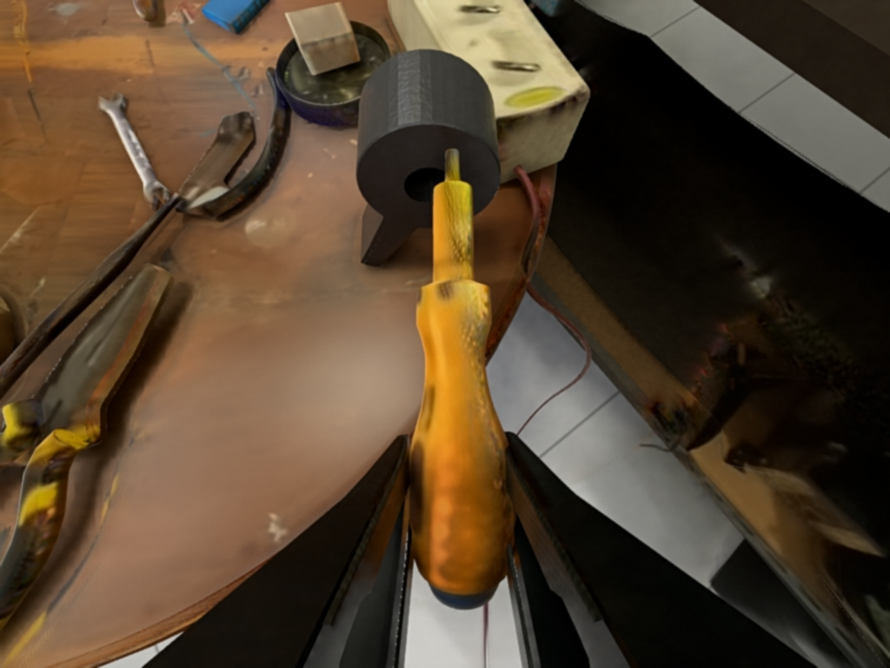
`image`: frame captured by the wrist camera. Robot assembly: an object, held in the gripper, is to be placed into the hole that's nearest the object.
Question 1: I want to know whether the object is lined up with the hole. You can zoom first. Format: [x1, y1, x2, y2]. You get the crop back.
[290, 0, 630, 340]
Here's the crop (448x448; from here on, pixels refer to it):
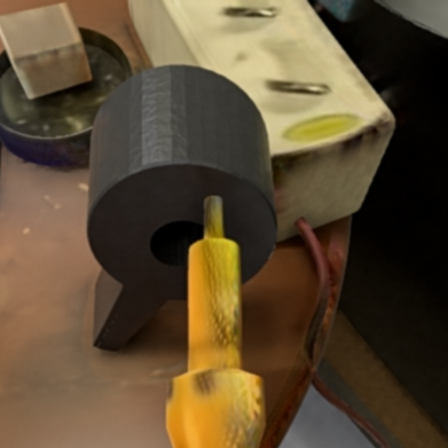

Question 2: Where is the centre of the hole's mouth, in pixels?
(183, 246)

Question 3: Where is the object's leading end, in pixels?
(213, 201)

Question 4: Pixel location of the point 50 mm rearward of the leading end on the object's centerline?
(217, 427)

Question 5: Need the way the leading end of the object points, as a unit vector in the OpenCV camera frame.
[-0.02, -1.00, 0.03]

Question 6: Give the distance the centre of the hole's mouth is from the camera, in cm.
12.3 cm

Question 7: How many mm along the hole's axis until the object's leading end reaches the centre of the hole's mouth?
3.6 mm

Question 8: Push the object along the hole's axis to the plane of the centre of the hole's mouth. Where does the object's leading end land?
(212, 188)

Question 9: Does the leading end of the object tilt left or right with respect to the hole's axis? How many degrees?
right, 1°

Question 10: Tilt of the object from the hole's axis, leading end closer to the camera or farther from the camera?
closer

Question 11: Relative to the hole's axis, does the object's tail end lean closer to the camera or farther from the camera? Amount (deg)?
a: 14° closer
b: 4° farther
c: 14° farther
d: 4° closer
c

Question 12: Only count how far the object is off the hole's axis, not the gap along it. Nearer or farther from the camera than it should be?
nearer

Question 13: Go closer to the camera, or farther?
Farther.

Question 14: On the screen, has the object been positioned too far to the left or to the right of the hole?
It has been positioned too far to the right.

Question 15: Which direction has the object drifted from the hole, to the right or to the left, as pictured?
It has drifted to the right.
